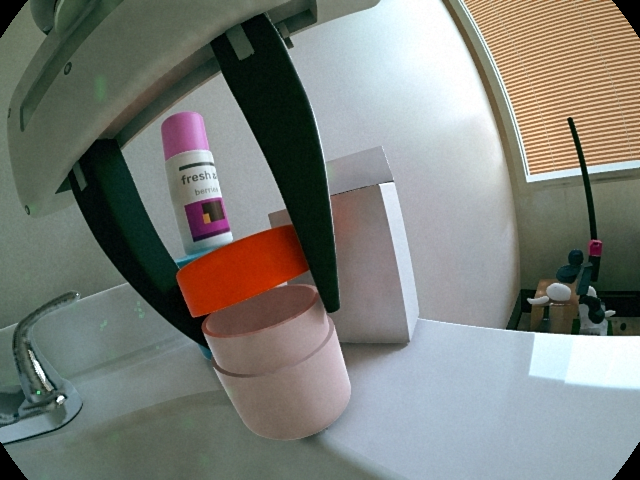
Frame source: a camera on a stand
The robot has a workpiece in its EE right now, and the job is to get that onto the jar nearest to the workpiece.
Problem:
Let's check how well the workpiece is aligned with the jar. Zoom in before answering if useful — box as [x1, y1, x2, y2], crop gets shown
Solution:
[140, 220, 350, 430]
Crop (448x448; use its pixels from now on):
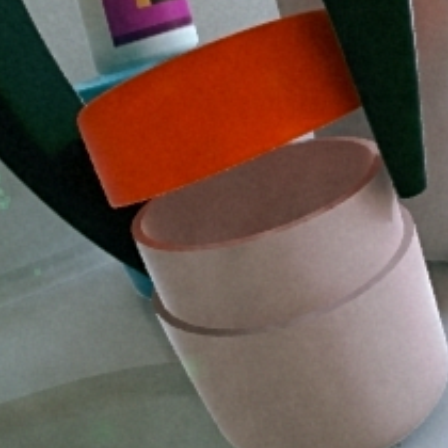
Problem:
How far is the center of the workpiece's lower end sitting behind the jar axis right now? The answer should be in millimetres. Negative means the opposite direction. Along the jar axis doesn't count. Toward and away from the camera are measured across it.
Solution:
0.9
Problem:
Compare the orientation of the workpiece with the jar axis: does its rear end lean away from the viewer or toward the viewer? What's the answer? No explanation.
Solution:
away
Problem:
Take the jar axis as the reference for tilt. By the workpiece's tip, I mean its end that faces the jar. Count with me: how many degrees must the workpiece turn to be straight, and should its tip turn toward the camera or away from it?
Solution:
11 degrees, away from the camera.
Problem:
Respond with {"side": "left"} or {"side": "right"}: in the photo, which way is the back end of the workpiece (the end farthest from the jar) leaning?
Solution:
{"side": "left"}
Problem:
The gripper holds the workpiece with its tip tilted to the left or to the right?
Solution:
The tip is tilted to the right.
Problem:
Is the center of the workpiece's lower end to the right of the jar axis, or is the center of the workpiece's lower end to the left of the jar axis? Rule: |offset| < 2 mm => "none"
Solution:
none
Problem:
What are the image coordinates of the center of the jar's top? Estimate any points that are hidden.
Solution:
(255, 185)
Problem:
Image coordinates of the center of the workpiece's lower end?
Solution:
(245, 149)
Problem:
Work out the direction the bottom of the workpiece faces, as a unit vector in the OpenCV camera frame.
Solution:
[0.39, 0.92, -0.02]
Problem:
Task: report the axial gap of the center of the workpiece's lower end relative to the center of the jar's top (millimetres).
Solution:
7.0 mm
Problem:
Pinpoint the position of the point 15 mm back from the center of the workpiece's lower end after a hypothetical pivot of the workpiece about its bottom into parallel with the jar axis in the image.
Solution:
(221, 74)
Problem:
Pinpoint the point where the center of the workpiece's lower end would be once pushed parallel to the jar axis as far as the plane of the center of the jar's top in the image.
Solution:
(256, 183)
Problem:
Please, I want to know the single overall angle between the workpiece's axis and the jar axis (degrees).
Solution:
12 degrees
